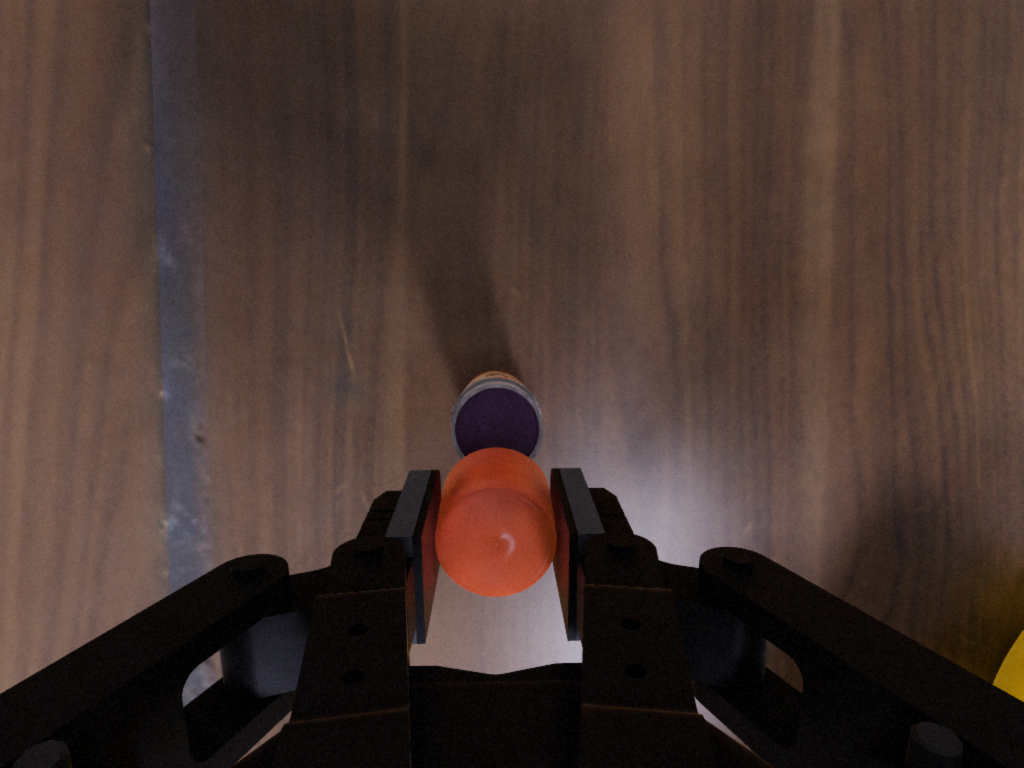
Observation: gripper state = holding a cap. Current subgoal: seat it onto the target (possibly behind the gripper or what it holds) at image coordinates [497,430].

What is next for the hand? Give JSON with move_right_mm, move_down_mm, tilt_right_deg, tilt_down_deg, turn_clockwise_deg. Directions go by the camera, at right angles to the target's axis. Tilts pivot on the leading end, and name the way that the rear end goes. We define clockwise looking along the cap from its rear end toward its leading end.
{"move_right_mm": 0.3, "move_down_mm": -15.8, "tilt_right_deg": 1, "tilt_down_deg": -10, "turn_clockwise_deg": 0}
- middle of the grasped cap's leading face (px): (496, 499)
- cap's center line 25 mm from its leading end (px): (495, 544)
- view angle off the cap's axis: 22.4°
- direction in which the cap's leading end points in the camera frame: [-0.02, -0.22, 0.98]
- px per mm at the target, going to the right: 3.7
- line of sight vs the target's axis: 6.7°
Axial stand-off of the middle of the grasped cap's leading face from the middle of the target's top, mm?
Can't tell exactly from nearly end-on: about 7 to 26 mm. A side view would help.
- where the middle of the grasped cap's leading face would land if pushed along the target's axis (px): (496, 489)
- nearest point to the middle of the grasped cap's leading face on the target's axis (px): (497, 436)
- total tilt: 9.9°
